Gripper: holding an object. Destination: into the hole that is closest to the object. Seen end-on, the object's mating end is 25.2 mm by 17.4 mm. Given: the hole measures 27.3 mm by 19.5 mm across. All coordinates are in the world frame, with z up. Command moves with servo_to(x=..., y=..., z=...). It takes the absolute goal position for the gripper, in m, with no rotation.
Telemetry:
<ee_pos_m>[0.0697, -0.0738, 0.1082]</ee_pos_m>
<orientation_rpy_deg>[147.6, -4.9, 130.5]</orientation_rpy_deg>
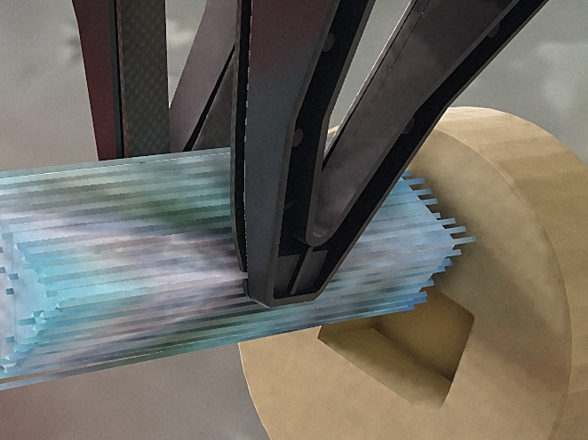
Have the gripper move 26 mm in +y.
servo_to(x=0.0697, y=-0.0478, z=0.1082)
